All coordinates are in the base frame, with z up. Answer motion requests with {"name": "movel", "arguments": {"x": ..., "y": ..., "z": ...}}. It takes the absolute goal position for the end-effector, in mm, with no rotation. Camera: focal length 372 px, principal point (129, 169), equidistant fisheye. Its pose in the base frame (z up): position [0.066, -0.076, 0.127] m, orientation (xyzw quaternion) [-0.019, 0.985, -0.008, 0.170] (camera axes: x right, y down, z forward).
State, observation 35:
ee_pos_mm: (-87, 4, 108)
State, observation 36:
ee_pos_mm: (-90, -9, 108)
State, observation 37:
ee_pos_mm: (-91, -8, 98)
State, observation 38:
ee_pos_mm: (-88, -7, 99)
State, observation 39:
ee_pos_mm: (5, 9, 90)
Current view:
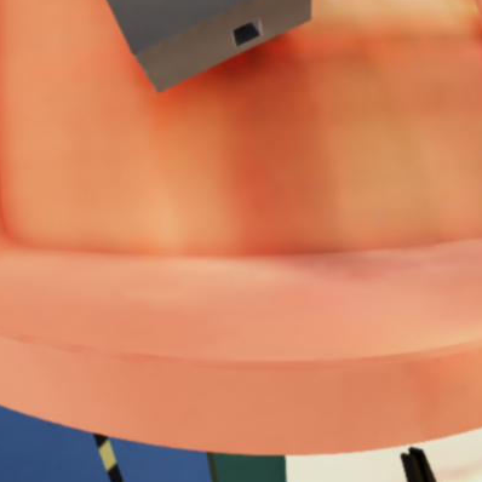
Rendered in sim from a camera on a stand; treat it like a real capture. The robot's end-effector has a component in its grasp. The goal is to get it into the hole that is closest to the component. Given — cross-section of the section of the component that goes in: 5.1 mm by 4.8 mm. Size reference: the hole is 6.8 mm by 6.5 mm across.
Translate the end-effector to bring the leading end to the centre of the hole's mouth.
{"name": "movel", "arguments": {"x": 44, "y": -74, "z": 64}}
